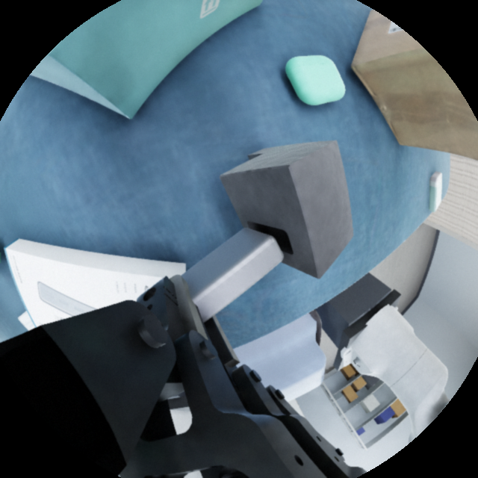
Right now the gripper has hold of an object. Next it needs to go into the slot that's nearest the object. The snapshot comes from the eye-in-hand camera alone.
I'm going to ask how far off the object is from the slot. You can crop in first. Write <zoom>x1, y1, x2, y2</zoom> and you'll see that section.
<zoom>190, 190, 340, 340</zoom>
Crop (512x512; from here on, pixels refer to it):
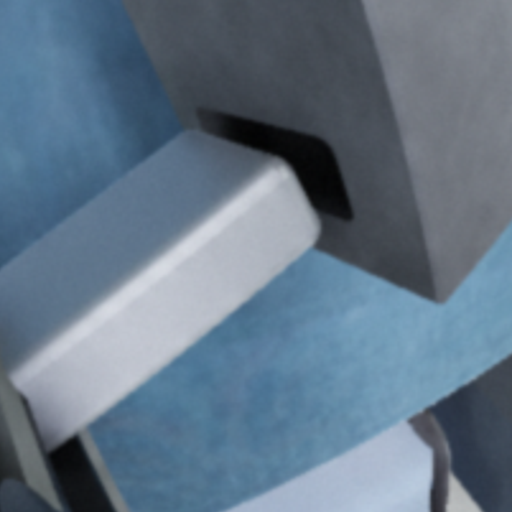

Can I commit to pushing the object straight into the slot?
Not yet. Tilt the object's back end 8° closer to the camera, pivoting on its leading end. Roll it 7° clockwise, as seen from its back end. Then push it straight in.

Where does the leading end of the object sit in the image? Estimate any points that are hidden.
(253, 172)

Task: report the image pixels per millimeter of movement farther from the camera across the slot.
3.3

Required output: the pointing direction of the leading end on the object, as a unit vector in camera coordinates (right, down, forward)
[0.78, -0.59, 0.20]

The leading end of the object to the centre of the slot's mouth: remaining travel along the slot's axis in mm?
3 mm

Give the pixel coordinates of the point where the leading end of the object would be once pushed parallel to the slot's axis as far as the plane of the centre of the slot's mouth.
(268, 160)

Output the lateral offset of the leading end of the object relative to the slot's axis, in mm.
0

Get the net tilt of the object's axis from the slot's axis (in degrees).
8
